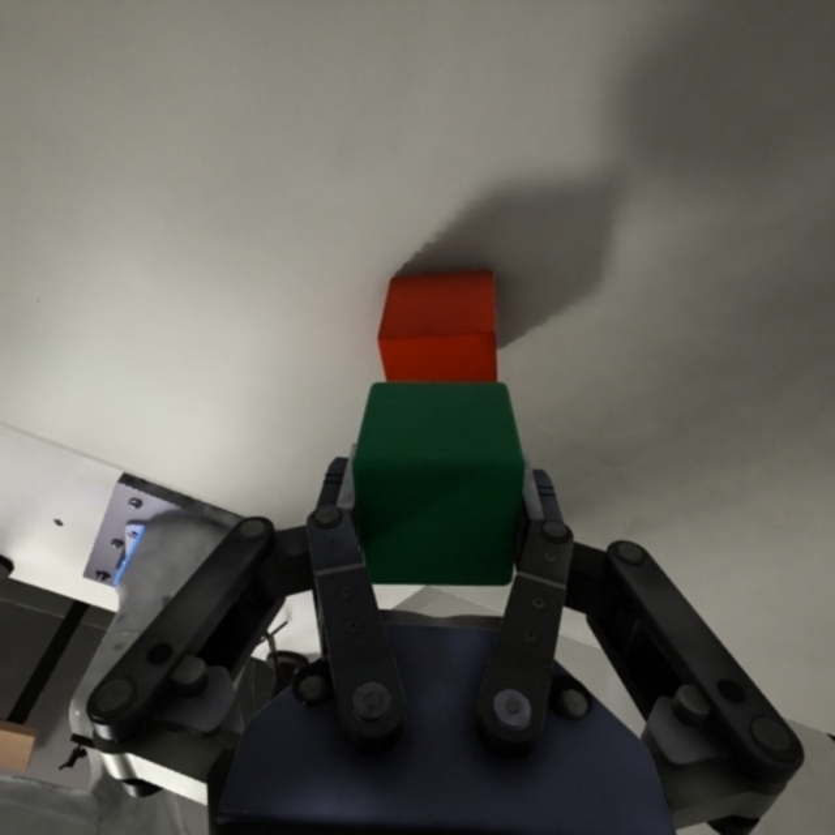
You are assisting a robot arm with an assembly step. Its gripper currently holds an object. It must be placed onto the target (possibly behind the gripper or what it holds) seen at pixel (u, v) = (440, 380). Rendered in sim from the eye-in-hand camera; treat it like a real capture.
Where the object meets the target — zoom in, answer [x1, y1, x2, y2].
[140, 210, 590, 660]
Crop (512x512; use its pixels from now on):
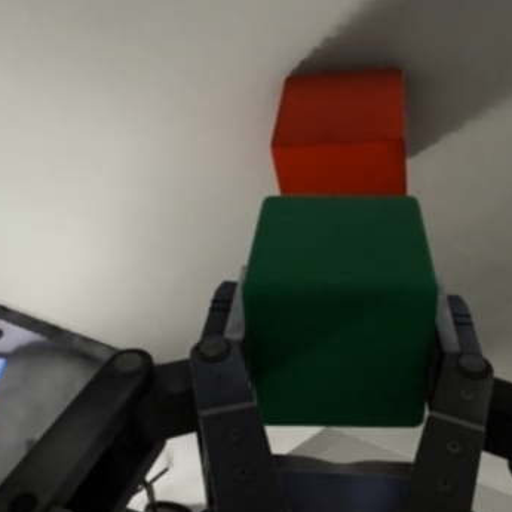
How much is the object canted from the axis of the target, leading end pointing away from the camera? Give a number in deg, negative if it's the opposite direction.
14
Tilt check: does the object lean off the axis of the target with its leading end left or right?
left
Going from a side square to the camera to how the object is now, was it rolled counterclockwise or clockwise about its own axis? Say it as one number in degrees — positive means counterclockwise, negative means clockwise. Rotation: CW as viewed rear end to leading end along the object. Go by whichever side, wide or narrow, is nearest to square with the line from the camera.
-1
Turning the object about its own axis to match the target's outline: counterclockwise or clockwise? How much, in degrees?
counterclockwise, 6°
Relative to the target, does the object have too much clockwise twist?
Yes.
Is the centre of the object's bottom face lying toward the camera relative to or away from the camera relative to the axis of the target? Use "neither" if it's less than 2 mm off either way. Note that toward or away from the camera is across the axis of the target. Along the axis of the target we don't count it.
toward
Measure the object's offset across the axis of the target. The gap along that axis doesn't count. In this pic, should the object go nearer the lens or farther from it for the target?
Farther
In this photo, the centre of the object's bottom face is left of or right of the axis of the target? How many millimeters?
right, 0.8 mm
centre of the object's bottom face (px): (339, 260)
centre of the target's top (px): (342, 194)
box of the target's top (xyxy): [268, 138, 408, 241]
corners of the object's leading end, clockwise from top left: (262, 193), (418, 193), (408, 319), (270, 318)
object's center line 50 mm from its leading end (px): (340, 363)
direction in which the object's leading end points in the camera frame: [0.03, -0.52, 0.86]
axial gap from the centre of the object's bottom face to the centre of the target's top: 38.2 mm
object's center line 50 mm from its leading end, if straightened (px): (329, 391)
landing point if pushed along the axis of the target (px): (345, 187)
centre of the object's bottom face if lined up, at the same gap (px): (336, 267)
